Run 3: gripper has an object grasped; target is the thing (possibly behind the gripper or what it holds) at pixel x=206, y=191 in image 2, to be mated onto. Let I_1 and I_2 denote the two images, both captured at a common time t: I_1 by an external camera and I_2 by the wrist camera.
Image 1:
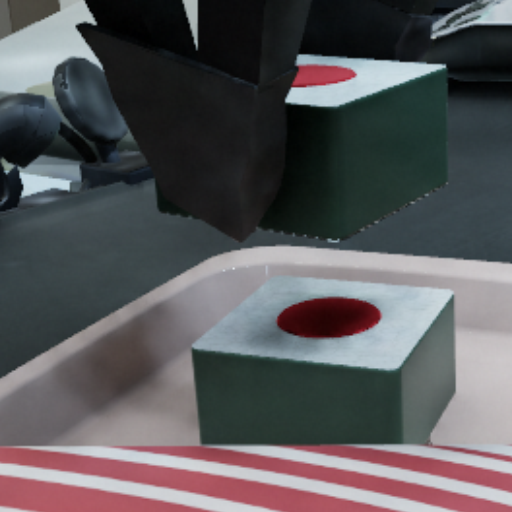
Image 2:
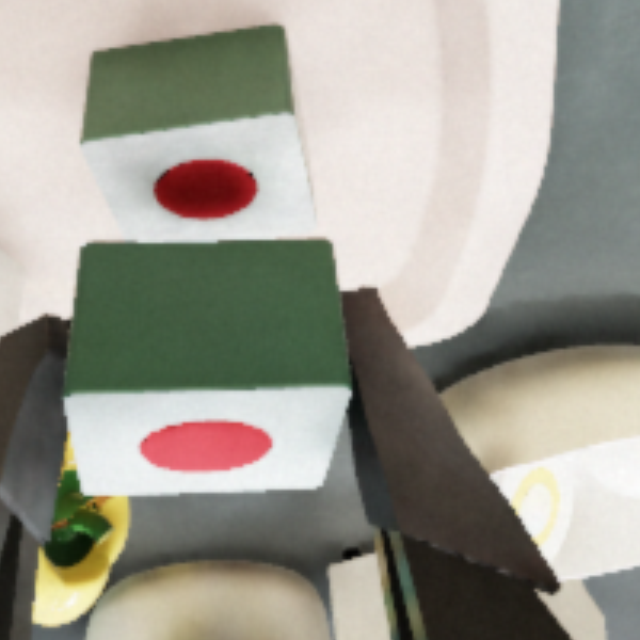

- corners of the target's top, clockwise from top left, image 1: (184, 346), (273, 272), (457, 287), (397, 369)
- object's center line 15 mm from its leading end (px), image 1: (302, 112)
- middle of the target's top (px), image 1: (328, 315)
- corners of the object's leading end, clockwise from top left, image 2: (78, 238), (334, 234), (309, 349), (94, 354)
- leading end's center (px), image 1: (307, 198)
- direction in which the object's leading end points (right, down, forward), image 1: [0.03, 0.94, 0.33]
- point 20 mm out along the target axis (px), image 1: (323, 207)
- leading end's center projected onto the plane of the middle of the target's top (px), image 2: (204, 182)
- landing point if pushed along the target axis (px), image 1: (314, 313)
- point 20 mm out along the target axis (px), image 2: (207, 300)
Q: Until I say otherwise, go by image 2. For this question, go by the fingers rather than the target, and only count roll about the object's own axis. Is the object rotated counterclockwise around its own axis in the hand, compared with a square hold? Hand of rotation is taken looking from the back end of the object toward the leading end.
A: no
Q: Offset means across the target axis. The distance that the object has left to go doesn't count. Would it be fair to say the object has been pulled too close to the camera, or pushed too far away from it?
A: pulled
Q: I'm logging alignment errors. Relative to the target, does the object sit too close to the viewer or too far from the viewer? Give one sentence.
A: It sits too close to the viewer.
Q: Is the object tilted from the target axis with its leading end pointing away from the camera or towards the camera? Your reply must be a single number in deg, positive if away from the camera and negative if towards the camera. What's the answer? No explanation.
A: 0
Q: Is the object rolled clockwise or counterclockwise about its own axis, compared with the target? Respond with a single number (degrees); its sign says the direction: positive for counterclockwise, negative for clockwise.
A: -12
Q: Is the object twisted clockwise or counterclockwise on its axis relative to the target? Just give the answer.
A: clockwise
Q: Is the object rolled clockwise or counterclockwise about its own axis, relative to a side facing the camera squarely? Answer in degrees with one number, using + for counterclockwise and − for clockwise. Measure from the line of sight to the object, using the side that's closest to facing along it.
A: -1
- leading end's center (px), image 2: (205, 299)
